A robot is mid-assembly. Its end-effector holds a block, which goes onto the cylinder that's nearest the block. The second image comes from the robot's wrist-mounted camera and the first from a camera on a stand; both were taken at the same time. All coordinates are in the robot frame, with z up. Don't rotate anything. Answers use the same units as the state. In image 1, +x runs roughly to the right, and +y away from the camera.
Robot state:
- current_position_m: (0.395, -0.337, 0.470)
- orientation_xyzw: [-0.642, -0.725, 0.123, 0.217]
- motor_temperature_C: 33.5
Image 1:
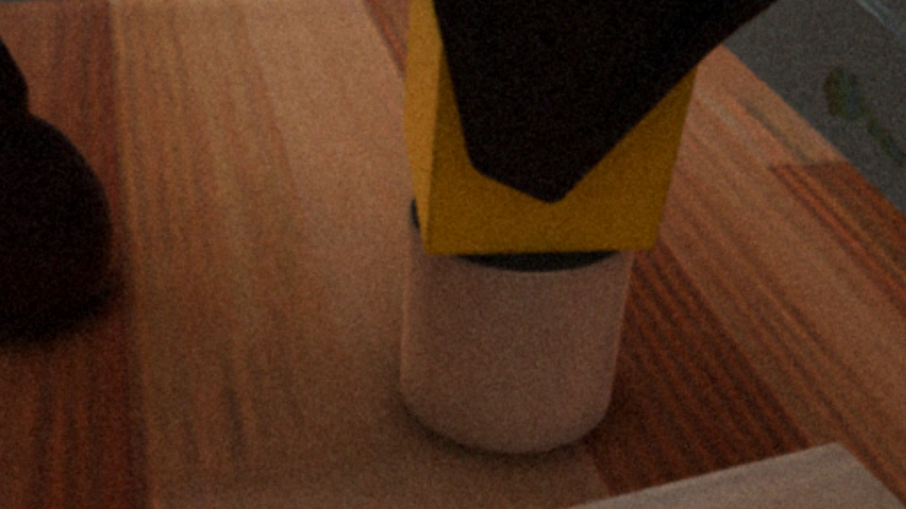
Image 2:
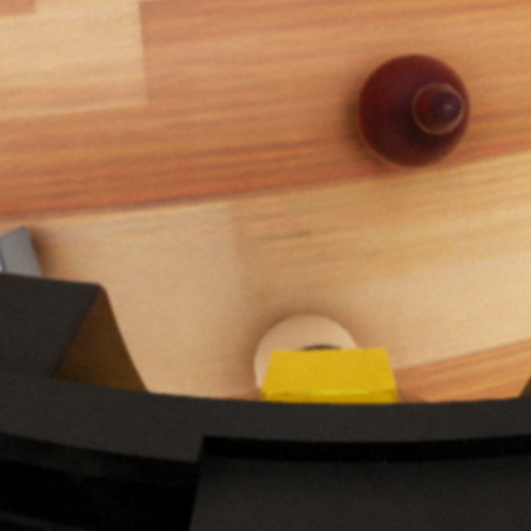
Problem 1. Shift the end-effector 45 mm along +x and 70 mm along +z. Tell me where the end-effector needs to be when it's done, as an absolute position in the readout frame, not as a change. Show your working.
Now at (0.395, -0.337, 0.470)
Move by (0.045, 0.000, 0.070)
x: 0.395 + 0.045 = 0.440
y: -0.337 + 0.000 = -0.337
z: 0.470 + 0.070 = 0.540
So: (0.440, -0.337, 0.540)
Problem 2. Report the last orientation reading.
[-0.642, -0.725, 0.123, 0.217]
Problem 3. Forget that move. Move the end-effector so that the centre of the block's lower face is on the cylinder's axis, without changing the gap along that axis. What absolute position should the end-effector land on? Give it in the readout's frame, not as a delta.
(0.395, -0.339, 0.470)
